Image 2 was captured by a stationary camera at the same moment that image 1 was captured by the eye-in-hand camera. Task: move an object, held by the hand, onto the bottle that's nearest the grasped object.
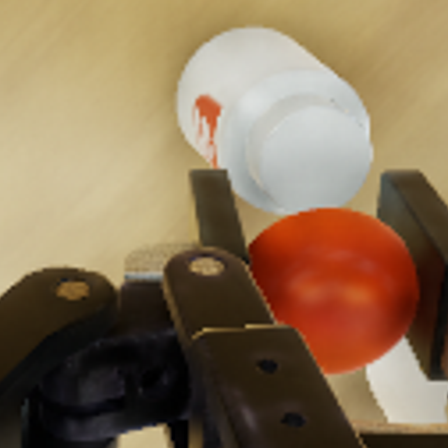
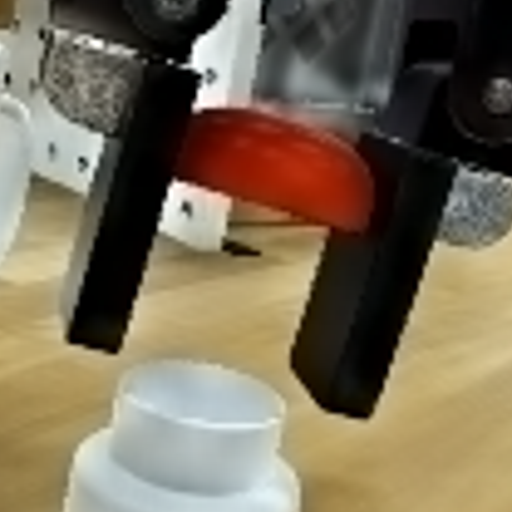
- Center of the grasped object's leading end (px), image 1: [321, 282]
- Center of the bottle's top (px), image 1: [316, 163]
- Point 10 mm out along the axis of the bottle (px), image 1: [335, 180]
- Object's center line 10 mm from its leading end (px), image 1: [333, 318]
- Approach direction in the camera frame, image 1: [-0.13, -0.33, 0.94]
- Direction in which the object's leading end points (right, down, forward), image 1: [0.02, -0.47, 0.89]
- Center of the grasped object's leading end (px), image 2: [259, 204]
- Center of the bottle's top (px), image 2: [203, 389]
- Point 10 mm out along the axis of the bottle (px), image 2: [216, 316]
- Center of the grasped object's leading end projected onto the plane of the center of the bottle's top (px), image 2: [230, 358]
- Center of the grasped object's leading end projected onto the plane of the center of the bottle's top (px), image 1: [281, 230]

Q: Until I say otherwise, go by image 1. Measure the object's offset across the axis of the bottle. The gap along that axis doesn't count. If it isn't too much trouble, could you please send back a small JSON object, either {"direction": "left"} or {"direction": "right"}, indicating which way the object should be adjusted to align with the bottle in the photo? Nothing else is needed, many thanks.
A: {"direction": "right"}

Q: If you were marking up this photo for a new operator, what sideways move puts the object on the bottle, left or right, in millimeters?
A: Right, 6 mm

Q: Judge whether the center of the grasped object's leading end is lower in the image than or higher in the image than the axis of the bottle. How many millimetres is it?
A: Lower, 14 mm

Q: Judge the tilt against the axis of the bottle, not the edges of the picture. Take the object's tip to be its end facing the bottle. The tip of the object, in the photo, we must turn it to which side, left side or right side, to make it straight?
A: left

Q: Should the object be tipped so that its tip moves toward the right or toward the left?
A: Its tip should move toward the left.

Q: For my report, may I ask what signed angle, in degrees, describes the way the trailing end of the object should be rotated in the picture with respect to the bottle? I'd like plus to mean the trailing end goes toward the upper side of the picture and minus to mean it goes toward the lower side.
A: +8°

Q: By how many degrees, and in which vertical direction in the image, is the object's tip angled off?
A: 8° up

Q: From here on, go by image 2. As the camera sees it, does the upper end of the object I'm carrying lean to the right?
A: Yes

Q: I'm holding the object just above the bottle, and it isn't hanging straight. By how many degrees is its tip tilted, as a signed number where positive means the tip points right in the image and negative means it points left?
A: -6°
